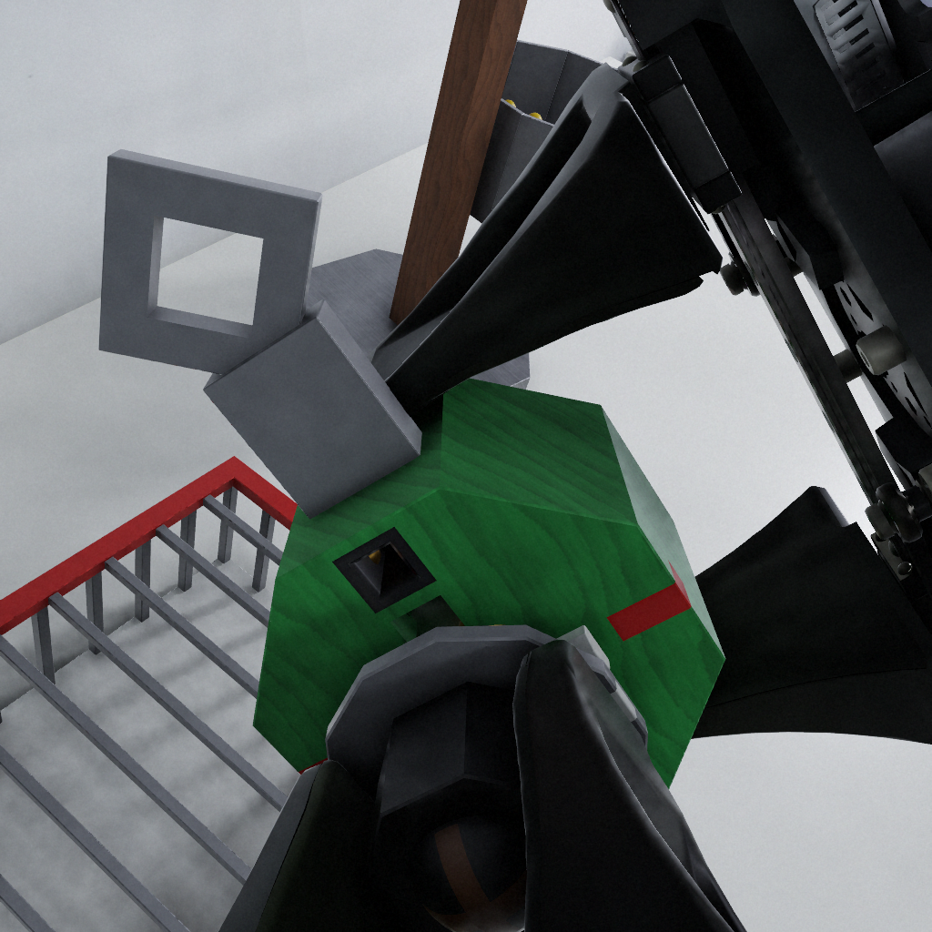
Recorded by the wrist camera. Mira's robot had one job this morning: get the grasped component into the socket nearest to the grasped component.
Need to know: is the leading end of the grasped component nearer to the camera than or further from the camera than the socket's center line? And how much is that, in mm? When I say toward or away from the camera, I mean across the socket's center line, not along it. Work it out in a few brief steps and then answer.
Leading end at [487, 691], socket at [484, 692]
Gap along the axis ≈ 5.8 mm
Pushed straight in, it lands at [486, 665]
Its miss has a component of 27.7 px nearer to the camera
Scale that way ≈ 5.3 px/mm
Offset = 27.7 / 5.3 = 5.2 mm
Answer: Nearer, 5.2 mm

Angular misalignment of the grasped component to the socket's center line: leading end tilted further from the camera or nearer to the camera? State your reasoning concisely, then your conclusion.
If it were straight, the grasped component would be seen about 41° from end-on
It's seen about 38° from end-on
Its back end leans 41 - 38 = 3° nearer to the camera, so its leading end points further from the camera
Answer: Further

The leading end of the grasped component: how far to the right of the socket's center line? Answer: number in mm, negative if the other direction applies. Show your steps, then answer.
Leading end at [487, 691], socket at [484, 692]
Gap along the axis ≈ 5.8 mm
Pushed straight in, it lands at [486, 665]
Its miss has a component of 2.8 px to the right
Scale that way ≈ 6.79 px/mm
Offset = 2.8 / 6.79 = 0.4 mm
Answer: 0.4

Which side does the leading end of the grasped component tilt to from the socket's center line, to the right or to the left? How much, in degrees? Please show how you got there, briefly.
Leading end at [487, 691]
30 mm back along its center line: [486, 858]
If it were straight, that would be at [494, 869]
The difference has a component of 8.1 px to the left
At about 8.84 px/mm, that's 8.1 / 8.84 = 0.9 mm
Its back end leans asin(0.9 / 30) = 2° that way, so its leading end points to the right
Answer: Right, 2°

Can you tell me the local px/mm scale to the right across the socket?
6.7

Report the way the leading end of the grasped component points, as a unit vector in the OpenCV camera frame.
[0.03, -0.42, 0.91]
